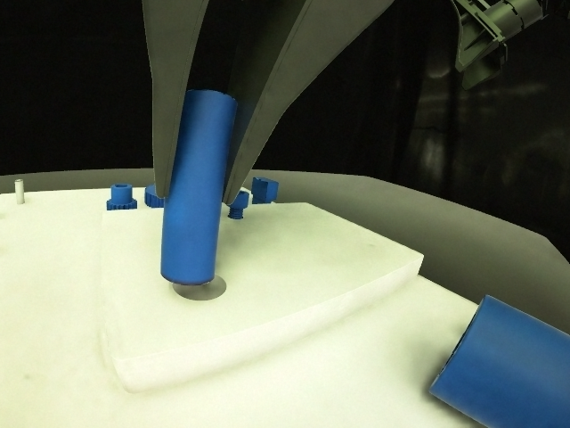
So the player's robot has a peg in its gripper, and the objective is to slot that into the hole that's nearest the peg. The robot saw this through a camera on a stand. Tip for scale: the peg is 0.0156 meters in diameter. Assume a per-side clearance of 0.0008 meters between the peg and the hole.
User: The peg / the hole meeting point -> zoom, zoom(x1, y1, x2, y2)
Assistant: zoom(30, 30, 350, 350)
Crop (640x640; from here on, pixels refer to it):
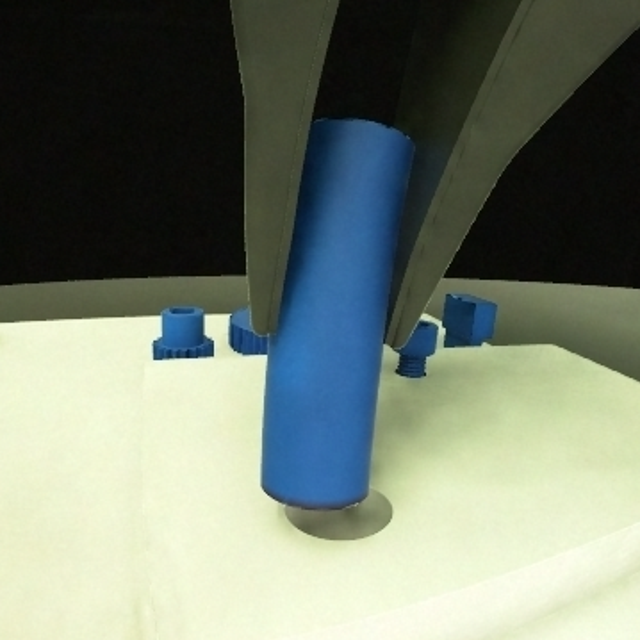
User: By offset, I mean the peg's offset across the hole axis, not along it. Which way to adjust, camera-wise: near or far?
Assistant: Far.
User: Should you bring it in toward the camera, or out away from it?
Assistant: Out away from it
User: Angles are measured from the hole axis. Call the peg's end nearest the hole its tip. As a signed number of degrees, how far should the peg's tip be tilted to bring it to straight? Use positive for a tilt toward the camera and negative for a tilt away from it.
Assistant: -10°
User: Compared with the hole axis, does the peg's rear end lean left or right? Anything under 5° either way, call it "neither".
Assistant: neither
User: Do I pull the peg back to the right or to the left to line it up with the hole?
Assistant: right
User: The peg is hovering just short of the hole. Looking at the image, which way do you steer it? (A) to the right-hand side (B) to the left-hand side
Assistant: A
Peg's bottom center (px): [314, 489]
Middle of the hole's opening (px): [338, 507]
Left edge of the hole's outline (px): [284, 505]
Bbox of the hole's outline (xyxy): [284, 479, 392, 539]
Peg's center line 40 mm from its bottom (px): [346, 200]
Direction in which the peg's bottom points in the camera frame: [-0.15, 0.98, 0.11]
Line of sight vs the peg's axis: 68°
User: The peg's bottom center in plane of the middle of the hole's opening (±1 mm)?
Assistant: No
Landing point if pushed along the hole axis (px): [315, 528]
